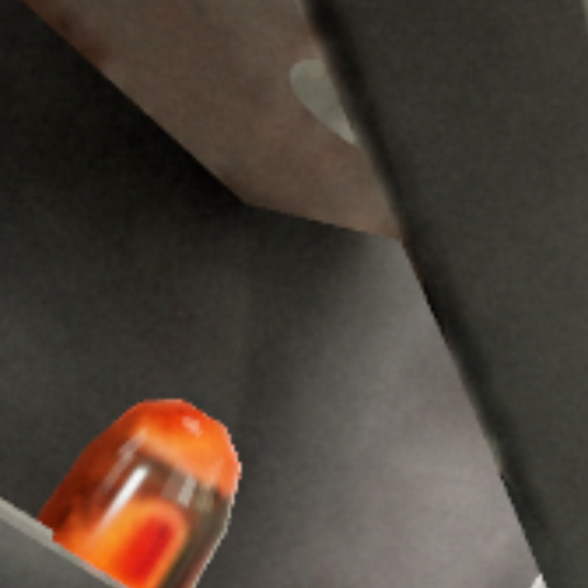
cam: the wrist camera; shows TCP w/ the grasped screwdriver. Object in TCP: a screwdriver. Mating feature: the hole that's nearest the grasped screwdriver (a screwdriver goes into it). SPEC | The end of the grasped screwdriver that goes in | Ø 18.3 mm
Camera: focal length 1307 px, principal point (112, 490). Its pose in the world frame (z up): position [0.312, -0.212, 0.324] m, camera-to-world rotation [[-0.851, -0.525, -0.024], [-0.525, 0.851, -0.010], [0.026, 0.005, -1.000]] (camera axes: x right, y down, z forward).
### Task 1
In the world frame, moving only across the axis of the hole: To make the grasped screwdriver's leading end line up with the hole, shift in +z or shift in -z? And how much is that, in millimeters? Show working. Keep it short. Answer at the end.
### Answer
Move right ≈ 0.0 mm, along [-1.00, -0.02, 0.05]
Move away from the camera ≈ -9.8 mm, along [-0.05, 0.00, -1.00]
z: 0.0 × 0.05 + -9.8 × -1.0 = 9.8 mm
So: 9.8 mm +z
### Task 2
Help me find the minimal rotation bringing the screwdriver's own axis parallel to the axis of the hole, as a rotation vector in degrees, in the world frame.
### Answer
[6, 0, 1]
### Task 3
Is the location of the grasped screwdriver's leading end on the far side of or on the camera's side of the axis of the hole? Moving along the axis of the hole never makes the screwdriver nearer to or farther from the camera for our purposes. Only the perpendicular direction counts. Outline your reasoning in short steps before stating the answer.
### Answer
Leading end at (203, 413), hole at (376, 120)
Gap along the axis ≈ 33.4 mm
Pushed straight in, it lands at (360, 148)
Its miss has a component of 32.3 px away from the camera
Scale that way ≈ 3.28 px/mm
Offset = 32.3 / 3.28 = 9.8 mm
So: far side
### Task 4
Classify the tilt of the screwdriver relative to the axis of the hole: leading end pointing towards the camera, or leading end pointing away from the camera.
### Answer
towards
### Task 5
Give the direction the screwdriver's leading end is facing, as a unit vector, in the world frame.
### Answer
[0.00, -0.99, 0.10]
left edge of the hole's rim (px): (289, 70)
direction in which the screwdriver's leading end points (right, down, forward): [0.53, -0.84, -0.09]
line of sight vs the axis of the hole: 70°
